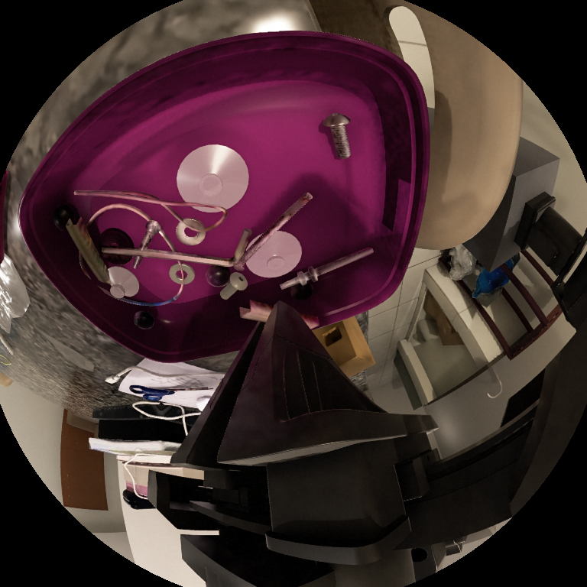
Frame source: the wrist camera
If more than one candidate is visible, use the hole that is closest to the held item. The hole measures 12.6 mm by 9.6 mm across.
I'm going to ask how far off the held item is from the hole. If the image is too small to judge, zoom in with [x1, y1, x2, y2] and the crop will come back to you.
[260, 290, 360, 390]
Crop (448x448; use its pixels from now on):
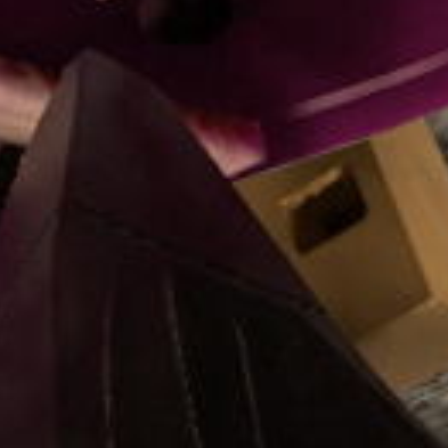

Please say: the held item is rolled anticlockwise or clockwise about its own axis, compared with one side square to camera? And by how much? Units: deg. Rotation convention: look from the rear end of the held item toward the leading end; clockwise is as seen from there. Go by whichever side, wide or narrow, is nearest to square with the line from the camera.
30° anticlockwise
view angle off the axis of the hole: 35°
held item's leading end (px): (239, 152)
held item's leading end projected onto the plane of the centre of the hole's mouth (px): (328, 197)
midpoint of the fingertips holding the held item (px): (78, 97)
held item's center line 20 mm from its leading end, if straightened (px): (132, 99)

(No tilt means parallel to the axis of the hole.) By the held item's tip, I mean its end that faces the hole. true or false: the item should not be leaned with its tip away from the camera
true

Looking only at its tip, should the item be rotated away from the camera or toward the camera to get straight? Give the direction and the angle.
Toward the camera, 4°

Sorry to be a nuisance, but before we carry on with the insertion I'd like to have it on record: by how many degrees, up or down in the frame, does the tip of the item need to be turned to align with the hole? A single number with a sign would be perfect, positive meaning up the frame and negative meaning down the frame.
-9°

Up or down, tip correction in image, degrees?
Down 9°

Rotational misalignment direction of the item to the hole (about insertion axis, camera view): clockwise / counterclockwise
clockwise

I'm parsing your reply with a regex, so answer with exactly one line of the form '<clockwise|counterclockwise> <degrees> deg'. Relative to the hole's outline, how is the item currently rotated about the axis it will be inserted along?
clockwise 11 deg
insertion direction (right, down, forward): [0.65, 0.39, 0.65]

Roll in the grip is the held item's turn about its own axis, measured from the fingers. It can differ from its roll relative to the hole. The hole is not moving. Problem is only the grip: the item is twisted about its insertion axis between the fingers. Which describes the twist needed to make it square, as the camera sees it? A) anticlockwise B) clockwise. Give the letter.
A

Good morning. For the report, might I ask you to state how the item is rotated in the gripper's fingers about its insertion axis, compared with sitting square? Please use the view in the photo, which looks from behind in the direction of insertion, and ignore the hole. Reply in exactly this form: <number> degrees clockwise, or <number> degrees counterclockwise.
14 degrees clockwise
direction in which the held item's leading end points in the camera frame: [0.68, 0.23, 0.70]
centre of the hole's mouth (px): (323, 208)
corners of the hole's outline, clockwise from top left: (279, 202), (348, 159), (370, 215), (298, 258)
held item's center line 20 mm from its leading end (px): (128, 129)
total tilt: 10°
